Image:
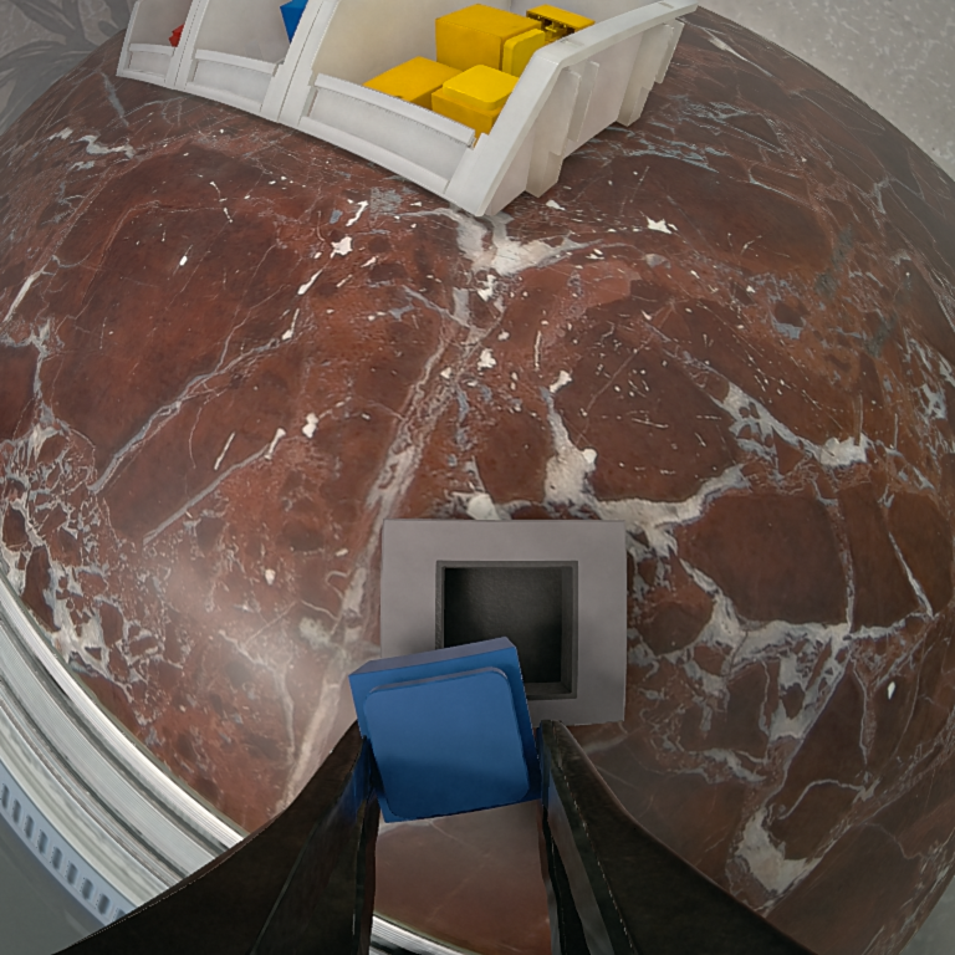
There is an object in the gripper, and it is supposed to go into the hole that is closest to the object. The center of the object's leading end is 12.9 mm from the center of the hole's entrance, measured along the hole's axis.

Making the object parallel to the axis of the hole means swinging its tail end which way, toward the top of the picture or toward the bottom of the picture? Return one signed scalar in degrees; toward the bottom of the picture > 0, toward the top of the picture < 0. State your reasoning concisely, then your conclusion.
Leading end at [450, 716]
20 mm back along its center line: [447, 743]
If it were straight, that would be at [446, 746]
The difference has a component of 2.5 px toward the top of the picture
At about 4.82 px/mm, that's 2.5 / 4.82 = 0.5 mm
Its tail end leans asin(0.5 / 20) = 1° that way, so its leading end points toward the bottom of the picture
=> 1
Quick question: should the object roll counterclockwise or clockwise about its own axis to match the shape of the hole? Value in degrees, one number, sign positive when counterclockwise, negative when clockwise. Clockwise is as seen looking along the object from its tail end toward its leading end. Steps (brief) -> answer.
Across its leading end, its midline runs from [382, 726] to [520, 702]
Matched to the hole, that would run from [380, 713] to [521, 716]
So it's rolled about 12° counterclockwise
=> -12
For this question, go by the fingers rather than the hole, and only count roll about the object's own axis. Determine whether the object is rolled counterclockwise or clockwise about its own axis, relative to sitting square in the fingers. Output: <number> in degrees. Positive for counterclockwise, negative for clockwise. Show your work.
Across its leading end, its midline runs from [382, 726] to [520, 702]
Square in the fingers, that would run from [380, 713] to [521, 715]
So it's rolled about 12° counterclockwise
=> 12
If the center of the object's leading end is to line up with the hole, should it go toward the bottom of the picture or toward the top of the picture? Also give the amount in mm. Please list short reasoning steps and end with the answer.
Leading end at [450, 716], hole at [507, 632]
Gap along the axis ≈ 12.9 mm
Pushed straight in, it lands at [452, 702]
Its miss has a component of 69.8 px toward the bottom of the picture
Scale that way ≈ 3.82 px/mm
Offset = 69.8 / 3.82 = 18.3 mm
=> Up, 18.3 mm
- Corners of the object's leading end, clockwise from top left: [367, 660], [506, 636], [532, 764], [397, 787]
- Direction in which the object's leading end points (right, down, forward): [-0.03, 0.24, 0.97]
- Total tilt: 2 deg
